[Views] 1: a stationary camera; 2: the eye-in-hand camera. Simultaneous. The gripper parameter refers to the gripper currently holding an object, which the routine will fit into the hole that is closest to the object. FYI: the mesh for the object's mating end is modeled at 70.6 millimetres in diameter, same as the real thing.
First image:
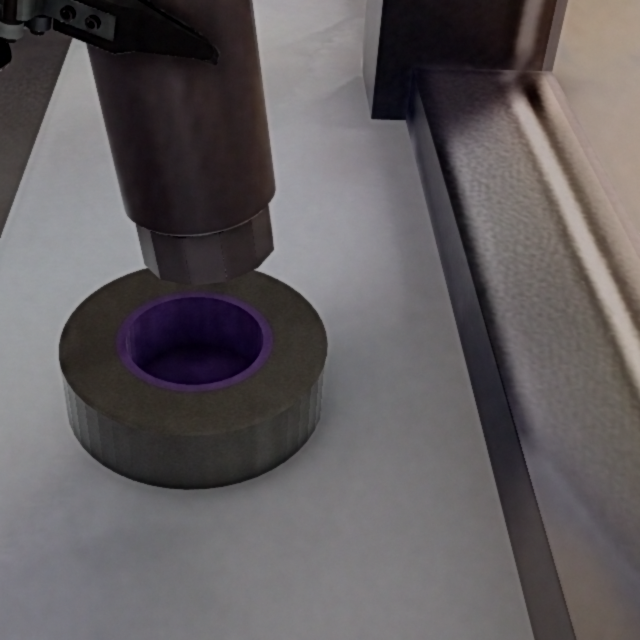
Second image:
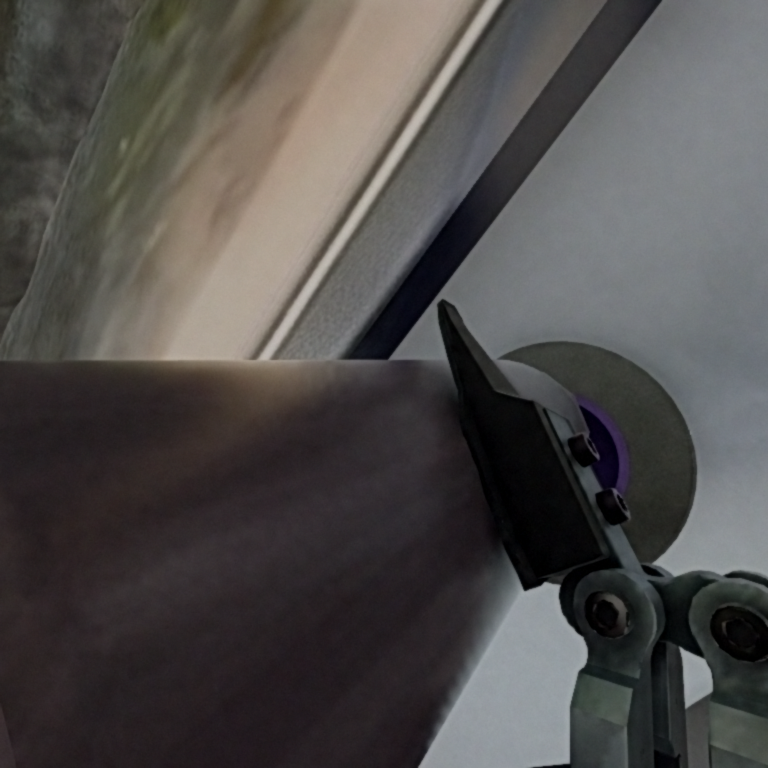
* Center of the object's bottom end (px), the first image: (209, 248)
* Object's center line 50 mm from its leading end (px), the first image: (193, 154)
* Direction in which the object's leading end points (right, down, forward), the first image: [0.08, 0.81, 0.59]

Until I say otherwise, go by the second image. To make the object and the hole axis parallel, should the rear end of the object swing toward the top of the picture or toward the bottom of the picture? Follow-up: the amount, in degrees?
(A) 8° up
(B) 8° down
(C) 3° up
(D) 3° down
A

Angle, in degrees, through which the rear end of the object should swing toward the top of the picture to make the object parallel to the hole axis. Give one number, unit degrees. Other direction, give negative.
8

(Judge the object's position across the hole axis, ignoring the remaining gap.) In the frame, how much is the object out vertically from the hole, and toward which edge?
15 mm, toward the top edge

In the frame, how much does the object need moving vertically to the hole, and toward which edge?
15 mm, toward the bottom edge
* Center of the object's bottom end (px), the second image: (515, 434)
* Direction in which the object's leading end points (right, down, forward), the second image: [0.52, -0.05, 0.85]
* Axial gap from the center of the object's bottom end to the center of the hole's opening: 68 mm
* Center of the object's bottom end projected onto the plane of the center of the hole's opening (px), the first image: (211, 353)
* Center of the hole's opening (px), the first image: (195, 338)
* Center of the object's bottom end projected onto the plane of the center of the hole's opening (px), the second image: (553, 434)

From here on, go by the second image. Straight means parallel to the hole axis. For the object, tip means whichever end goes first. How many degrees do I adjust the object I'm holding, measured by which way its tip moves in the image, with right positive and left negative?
3°
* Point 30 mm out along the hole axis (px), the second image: (535, 462)
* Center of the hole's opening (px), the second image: (550, 459)
